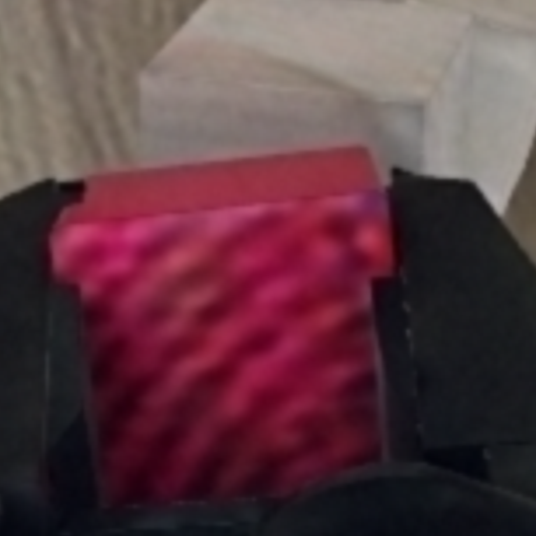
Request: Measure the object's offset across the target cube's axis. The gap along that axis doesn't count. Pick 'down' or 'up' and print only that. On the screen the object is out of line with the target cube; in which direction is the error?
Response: down

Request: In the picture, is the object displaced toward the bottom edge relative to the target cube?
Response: Yes

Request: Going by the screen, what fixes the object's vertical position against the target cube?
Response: Bring it higher

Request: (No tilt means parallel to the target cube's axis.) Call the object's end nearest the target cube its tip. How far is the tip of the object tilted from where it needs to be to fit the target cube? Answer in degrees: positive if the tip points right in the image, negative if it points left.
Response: -14°

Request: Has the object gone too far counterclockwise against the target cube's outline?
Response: Yes

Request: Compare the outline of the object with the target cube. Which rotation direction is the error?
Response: Counterclockwise

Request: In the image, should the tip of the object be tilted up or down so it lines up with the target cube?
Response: up

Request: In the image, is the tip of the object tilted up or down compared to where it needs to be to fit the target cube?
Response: down

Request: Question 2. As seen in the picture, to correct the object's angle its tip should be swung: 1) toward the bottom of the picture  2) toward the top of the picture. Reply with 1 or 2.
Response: 2

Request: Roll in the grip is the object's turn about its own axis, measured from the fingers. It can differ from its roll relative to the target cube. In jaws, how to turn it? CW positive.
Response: +2°

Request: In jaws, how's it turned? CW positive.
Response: -2°
